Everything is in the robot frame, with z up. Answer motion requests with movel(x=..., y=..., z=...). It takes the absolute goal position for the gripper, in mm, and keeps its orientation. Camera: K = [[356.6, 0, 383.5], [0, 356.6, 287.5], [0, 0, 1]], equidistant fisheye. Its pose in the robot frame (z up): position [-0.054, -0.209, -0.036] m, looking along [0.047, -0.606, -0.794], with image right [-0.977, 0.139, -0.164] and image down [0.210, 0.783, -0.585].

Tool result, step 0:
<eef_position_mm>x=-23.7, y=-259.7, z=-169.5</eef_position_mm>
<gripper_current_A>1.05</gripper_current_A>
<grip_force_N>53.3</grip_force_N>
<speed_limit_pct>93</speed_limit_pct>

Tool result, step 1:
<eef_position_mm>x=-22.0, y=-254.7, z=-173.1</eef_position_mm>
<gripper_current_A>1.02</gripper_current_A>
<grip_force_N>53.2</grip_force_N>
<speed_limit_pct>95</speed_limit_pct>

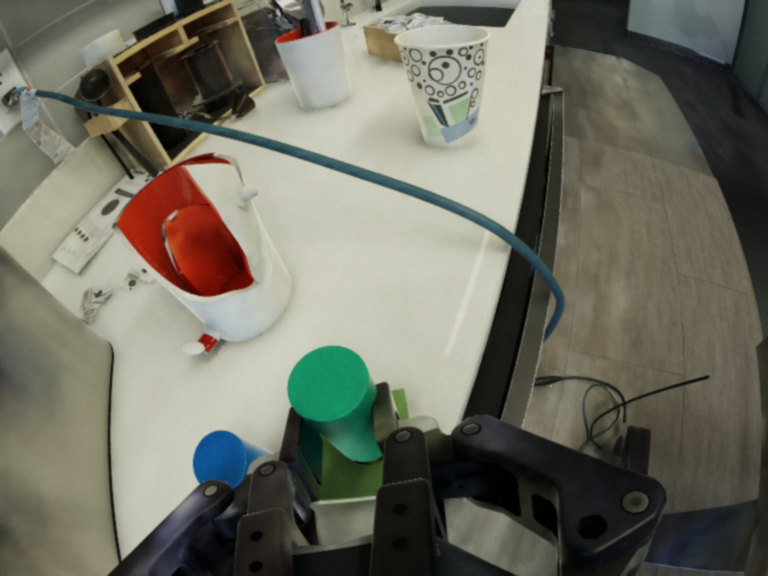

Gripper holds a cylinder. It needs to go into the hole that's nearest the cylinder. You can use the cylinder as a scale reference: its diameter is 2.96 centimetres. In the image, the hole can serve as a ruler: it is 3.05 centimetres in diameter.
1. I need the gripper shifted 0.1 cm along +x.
movel(x=-21.0, y=-254.7, z=-173.1)
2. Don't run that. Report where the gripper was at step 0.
x=-23.7, y=-259.7, z=-169.5
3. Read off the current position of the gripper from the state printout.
x=-22.0, y=-254.7, z=-173.1
